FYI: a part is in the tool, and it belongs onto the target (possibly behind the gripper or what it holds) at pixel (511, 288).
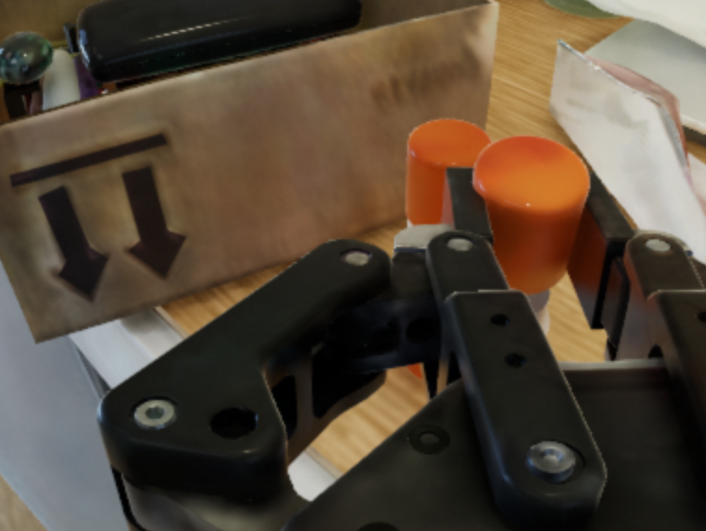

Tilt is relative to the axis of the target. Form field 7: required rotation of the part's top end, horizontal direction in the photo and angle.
Left, 2°
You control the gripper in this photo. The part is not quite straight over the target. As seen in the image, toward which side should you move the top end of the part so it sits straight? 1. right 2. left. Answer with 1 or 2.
2
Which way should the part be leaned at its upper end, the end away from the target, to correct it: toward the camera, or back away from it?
Back away from it
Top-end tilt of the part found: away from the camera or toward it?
The top end is tilted 4° toward the camera.
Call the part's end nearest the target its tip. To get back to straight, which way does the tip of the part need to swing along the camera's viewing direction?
Toward the camera
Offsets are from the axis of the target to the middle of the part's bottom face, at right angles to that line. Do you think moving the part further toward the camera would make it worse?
Yes
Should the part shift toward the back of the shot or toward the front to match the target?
Toward the back
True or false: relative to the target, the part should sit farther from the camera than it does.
True
